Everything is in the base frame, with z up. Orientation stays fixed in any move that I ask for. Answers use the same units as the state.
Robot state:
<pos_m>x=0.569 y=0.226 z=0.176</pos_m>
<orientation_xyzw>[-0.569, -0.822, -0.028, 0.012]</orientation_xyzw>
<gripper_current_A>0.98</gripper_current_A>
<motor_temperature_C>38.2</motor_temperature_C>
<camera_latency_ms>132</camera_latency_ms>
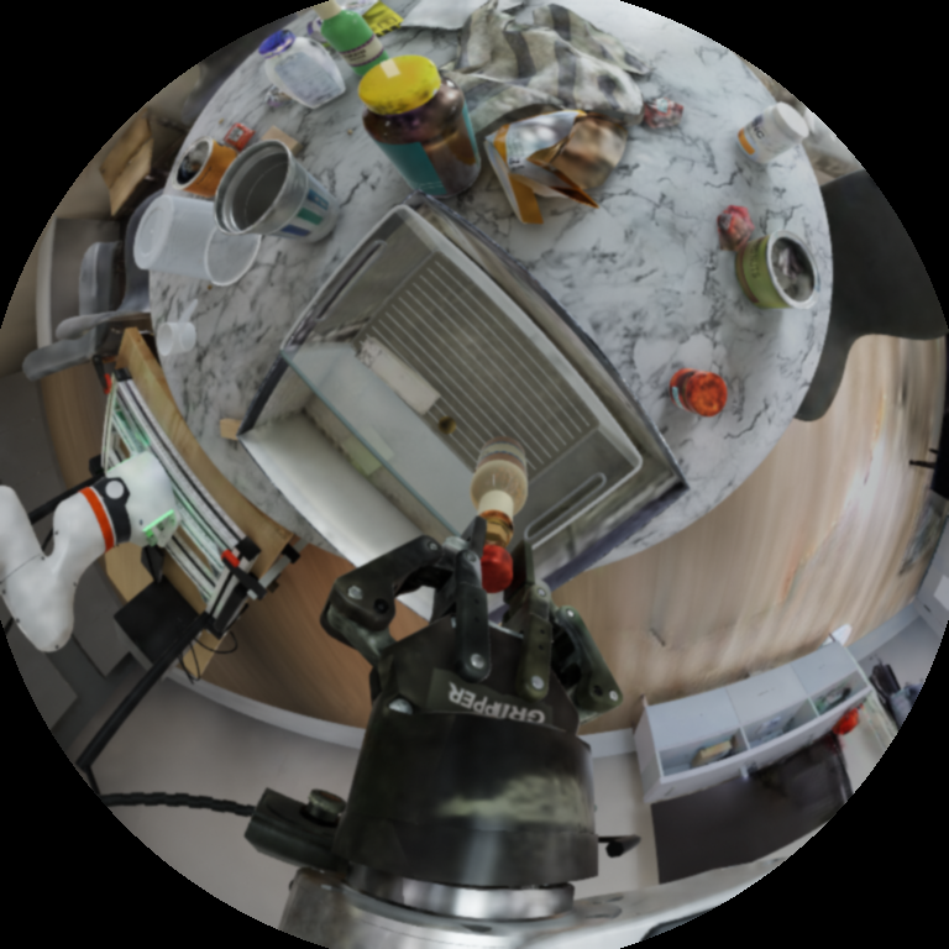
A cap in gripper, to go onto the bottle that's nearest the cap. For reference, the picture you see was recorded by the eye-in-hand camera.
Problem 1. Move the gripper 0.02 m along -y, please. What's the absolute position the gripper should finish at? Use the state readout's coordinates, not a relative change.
x=0.569 y=0.206 z=0.176

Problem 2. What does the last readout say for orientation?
[-0.569, -0.822, -0.028, 0.012]
